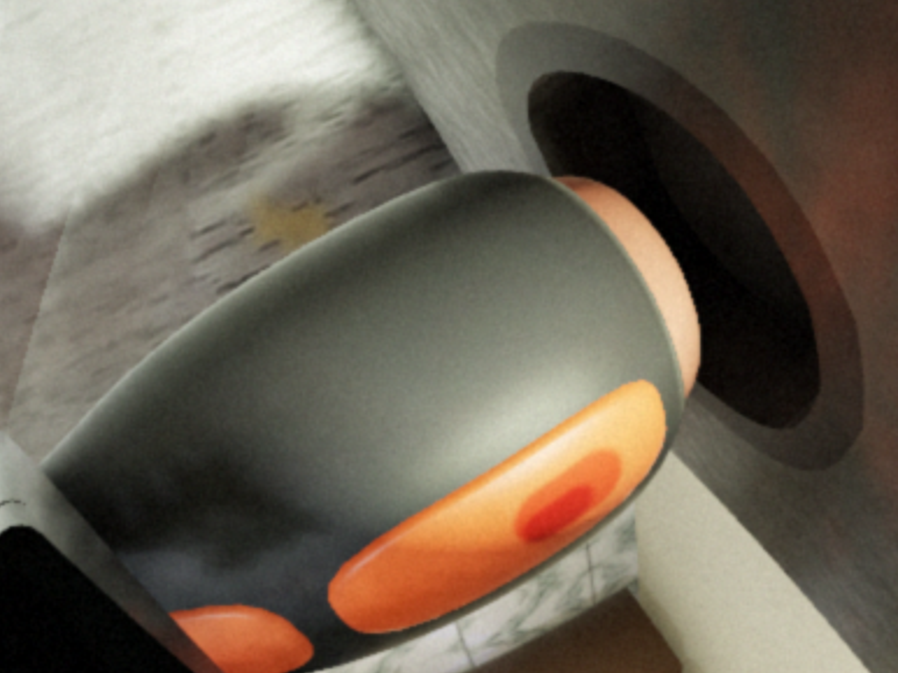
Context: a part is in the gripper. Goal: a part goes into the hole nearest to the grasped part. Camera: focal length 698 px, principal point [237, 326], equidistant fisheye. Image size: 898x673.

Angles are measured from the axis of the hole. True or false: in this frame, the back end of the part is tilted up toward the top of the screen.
True
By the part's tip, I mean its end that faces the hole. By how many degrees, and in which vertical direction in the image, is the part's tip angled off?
6° down
